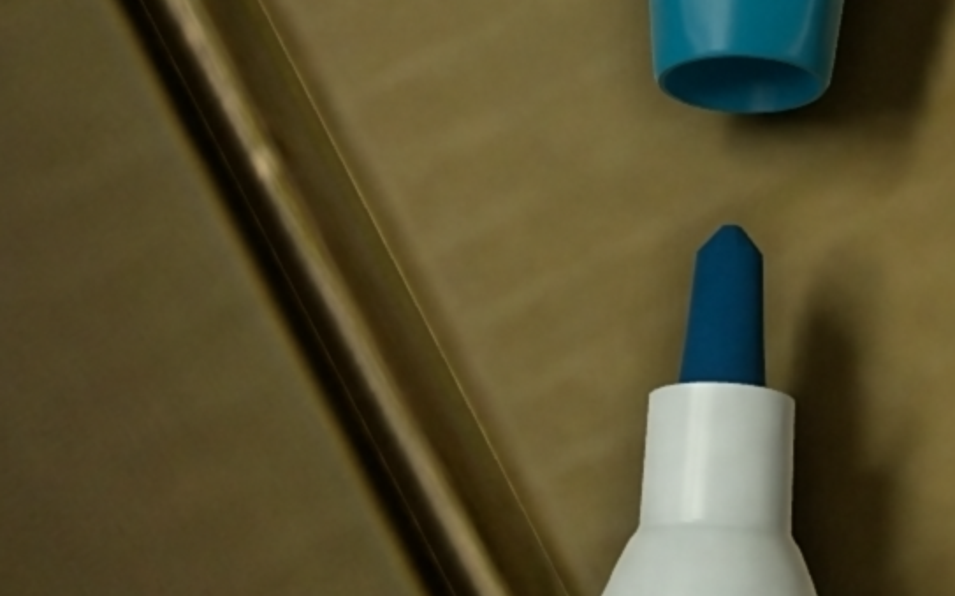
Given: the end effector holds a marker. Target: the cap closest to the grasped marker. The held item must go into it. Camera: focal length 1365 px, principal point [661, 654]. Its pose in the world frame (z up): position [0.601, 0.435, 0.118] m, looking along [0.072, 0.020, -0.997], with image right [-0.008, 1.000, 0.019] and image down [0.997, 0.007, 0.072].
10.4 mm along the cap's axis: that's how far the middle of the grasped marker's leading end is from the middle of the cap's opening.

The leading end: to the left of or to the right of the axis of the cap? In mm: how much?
0.3 mm left
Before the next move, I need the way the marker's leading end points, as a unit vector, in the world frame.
[-0.99, 0.05, -0.11]
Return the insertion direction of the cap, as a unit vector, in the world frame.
[-1.00, 0.04, 0.00]
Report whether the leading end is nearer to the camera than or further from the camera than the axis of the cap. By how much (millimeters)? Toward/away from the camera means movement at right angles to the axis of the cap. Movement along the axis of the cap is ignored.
2.3 mm nearer
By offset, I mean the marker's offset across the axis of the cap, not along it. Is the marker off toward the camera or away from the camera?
toward the camera
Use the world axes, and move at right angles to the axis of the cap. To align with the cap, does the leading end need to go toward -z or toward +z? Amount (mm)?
2.3 mm -z
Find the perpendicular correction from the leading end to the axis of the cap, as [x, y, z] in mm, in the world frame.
[0.0, 0.4, -2.3]
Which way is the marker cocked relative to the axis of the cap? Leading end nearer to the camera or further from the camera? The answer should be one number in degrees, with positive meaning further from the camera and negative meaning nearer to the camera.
6
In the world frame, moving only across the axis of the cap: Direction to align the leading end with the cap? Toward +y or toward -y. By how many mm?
0.4 mm +y
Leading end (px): [730, 228]
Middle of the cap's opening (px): [741, 85]
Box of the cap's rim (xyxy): [664, 56, 820, 111]
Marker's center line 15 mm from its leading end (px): [719, 442]
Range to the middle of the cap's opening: 10.4 cm
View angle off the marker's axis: 71°
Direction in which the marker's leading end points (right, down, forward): [0.05, -1.00, 0.03]
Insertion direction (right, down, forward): [0.05, -1.00, -0.07]
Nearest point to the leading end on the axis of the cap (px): [734, 236]
